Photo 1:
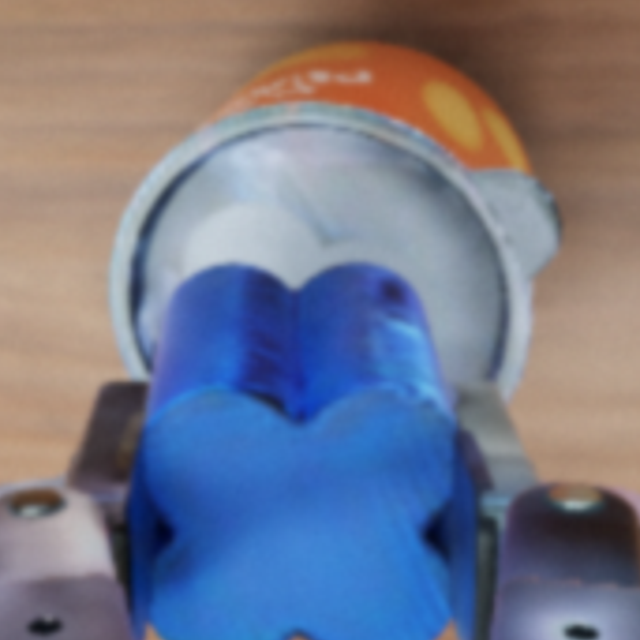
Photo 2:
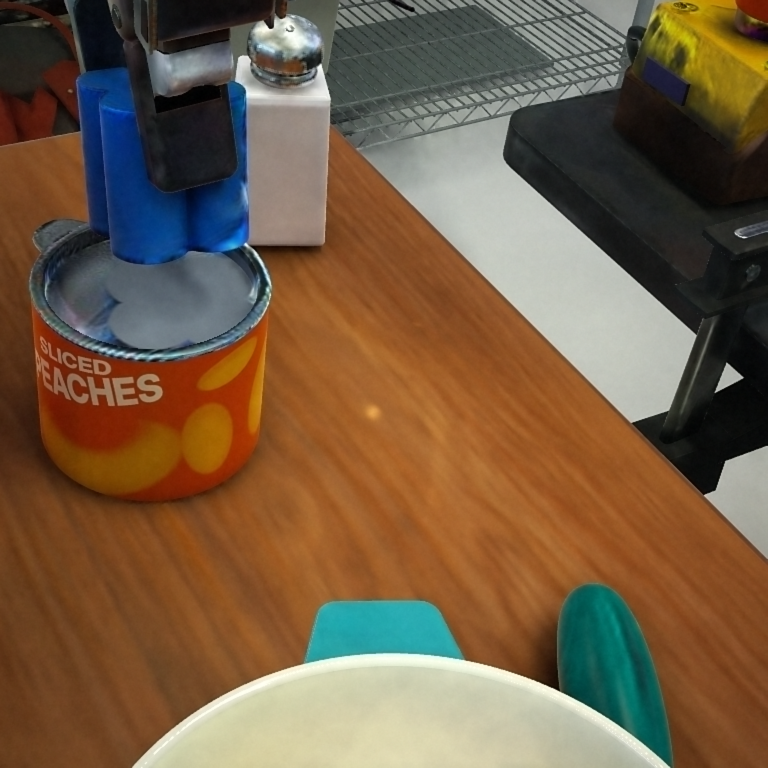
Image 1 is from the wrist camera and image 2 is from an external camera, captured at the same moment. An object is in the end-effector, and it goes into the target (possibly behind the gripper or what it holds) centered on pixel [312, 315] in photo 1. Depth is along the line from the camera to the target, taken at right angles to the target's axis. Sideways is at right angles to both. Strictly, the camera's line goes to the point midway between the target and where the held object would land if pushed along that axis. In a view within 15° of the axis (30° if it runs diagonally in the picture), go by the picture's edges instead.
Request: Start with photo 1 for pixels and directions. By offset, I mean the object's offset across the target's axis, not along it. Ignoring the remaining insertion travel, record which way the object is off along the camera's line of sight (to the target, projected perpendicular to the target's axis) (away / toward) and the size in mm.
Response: Away, 4.3 mm
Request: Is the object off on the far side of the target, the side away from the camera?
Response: Yes
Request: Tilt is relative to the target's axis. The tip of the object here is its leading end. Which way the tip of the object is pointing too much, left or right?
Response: It points too much to the left.
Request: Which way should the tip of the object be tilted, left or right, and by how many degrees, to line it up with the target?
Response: Right, 11 degrees
